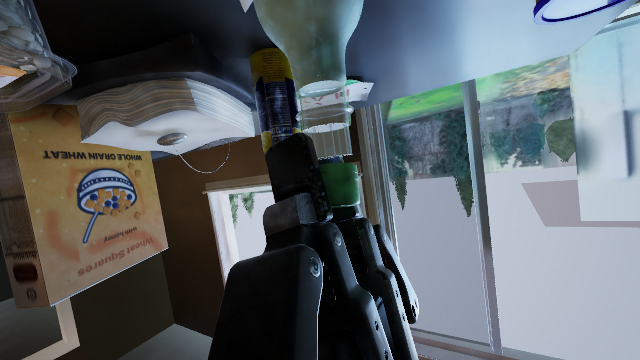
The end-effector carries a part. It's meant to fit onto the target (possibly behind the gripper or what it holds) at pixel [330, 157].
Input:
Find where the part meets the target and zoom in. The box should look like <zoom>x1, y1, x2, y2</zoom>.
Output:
<zoom>270, 120, 370, 220</zoom>
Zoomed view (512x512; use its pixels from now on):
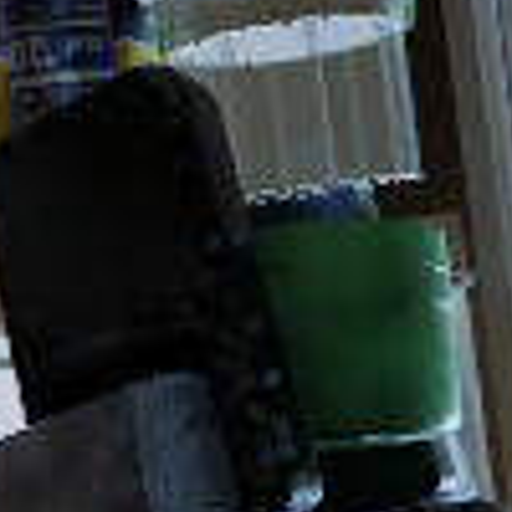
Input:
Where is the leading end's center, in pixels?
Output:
(299, 252)
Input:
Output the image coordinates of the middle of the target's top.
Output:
(309, 191)
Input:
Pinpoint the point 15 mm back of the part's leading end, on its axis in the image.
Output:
(315, 420)
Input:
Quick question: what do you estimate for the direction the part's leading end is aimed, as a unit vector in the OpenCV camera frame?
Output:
[-0.09, -0.98, 0.15]
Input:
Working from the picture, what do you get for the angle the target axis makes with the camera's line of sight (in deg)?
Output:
88 degrees
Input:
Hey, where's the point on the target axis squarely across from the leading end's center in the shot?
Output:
(317, 250)
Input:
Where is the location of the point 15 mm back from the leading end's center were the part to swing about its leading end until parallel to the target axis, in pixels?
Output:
(321, 417)
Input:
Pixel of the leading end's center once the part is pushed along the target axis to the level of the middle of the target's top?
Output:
(290, 193)
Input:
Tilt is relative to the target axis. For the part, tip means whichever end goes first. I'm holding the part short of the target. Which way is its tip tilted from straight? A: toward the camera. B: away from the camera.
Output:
B
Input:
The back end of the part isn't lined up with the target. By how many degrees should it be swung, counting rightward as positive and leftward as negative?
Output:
+2°
